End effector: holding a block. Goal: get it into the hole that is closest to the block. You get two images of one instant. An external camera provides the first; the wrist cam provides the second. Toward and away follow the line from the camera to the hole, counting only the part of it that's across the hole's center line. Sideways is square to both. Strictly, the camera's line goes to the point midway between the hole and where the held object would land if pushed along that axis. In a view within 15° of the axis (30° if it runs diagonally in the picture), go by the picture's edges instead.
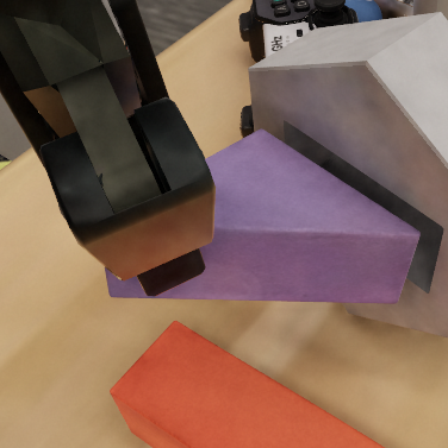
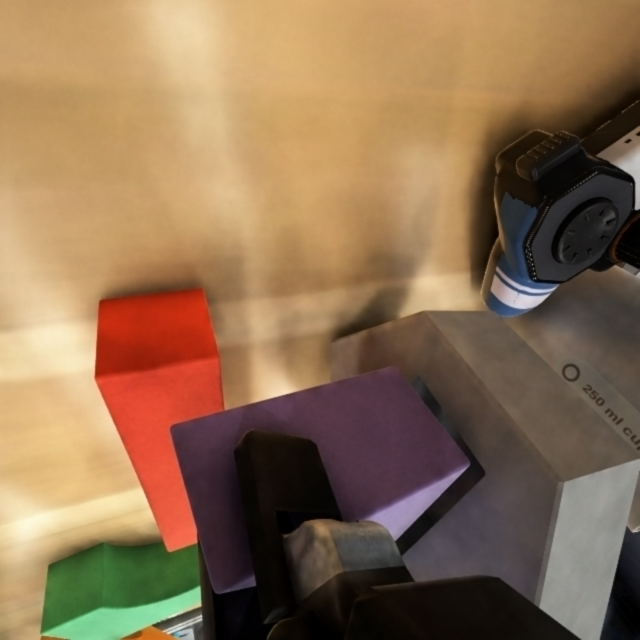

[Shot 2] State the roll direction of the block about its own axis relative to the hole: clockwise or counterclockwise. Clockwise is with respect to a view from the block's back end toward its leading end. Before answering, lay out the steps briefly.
Across its leading end, its midline runs from (361, 425) to (419, 517)
Matched to the hole, that would run from (360, 426) to (420, 517)
So it's rolled about 2° clockwise
=> Clockwise

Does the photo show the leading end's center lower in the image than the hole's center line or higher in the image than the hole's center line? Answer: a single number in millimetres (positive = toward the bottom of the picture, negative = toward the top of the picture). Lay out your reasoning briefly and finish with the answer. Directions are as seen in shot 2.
Leading end at (388, 467), hole at (401, 478)
Gap along the axis ≈ 7.7 mm
Pushed straight in, it lands at (404, 464)
Its miss has a component of 13.0 px toward the top of the picture
Scale that way ≈ 2.84 px/mm
Offset = 13.0 / 2.84 = 4.6 mm
=> -4.6

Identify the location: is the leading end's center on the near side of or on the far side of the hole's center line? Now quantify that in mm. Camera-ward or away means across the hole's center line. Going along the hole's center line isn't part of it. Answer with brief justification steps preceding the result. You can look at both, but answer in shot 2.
Shot 2: leading end at (388, 467), hole at (401, 478)
Shot 1: leading end at (330, 213), hole at (355, 206)
Let g be the gap along the axis, d the offset away from shot 2's camera, and s the offset downward in shot 2
s ≈ -4.6 mm
In shot 2 it looks 3.7 mm out along the axis: 0.82 g + 0.57 d + 0.01 s = 3.7
In shot 1 it looks -3.8 mm across the axis (down is positive): 0.99 d - 0.1 s = -3.8
Solving: g = 7.6 mm, d = -4.3 mm
=> Near side, 4.3 mm

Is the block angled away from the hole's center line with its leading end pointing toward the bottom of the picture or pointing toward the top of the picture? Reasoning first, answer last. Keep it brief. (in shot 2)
Leading end at (388, 467)
50 mm back along its center line: (263, 522)
If it were straight, that would be at (258, 495)
The difference has a component of 26.9 px toward the bottom of the picture
At about 3.53 px/mm, that's 26.9 / 3.53 = 7.6 mm
Its back end leans asin(7.6 / 50) = 9° that way, so its leading end points toward the top of the picture
=> Up
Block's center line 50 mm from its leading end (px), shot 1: (233, 285)
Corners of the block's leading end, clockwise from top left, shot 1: (261, 126), (423, 231), (399, 301), (256, 199)
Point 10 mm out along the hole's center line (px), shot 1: (337, 220)
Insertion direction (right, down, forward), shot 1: [0.70, -0.55, 0.46]
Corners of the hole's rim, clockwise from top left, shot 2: (418, 373), (486, 473), (386, 571), (349, 481)
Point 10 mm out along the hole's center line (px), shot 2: (380, 483)
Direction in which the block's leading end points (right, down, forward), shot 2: [0.85, -0.14, 0.50]
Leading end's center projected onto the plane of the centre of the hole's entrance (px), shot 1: (344, 202)

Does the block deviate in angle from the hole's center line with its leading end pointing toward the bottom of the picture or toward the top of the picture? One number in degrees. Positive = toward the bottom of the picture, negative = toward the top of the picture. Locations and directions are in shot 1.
1

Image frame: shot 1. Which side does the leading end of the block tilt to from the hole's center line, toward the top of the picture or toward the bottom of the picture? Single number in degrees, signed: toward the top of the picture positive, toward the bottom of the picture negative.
-1
